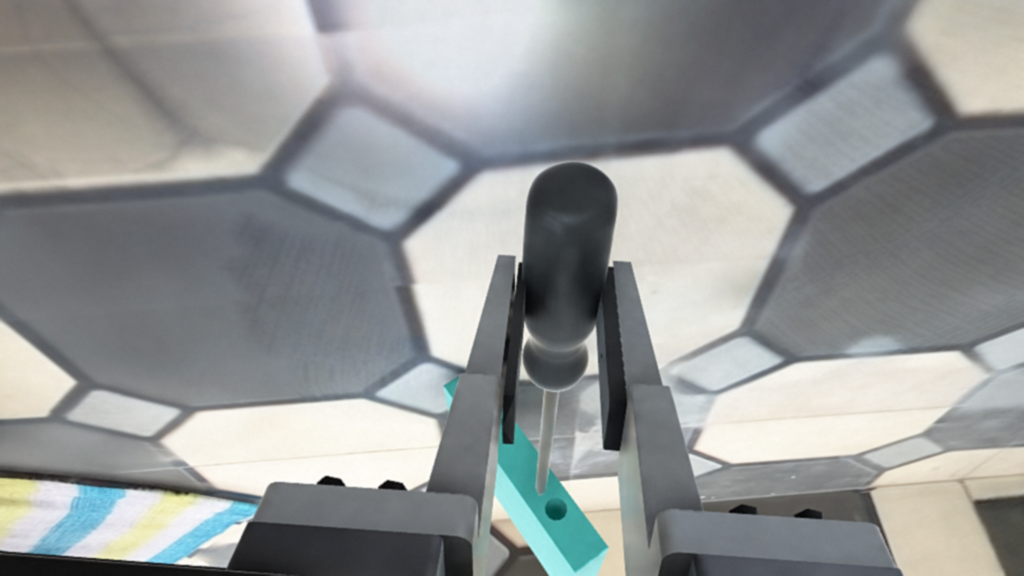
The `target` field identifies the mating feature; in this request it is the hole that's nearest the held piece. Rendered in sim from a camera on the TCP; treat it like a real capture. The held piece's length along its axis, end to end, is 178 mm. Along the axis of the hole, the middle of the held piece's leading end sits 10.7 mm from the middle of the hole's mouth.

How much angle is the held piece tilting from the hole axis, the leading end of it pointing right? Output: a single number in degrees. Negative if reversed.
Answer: -1
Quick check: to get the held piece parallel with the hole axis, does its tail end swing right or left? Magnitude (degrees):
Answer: 1 degree left
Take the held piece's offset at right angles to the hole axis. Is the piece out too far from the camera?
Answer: Yes
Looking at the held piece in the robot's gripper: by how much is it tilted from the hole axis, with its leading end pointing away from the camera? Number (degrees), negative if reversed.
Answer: 0
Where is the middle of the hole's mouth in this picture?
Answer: (556, 509)
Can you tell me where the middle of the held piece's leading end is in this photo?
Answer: (540, 494)
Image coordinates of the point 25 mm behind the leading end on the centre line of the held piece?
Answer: (542, 472)
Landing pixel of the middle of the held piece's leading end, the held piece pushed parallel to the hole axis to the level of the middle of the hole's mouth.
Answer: (539, 502)
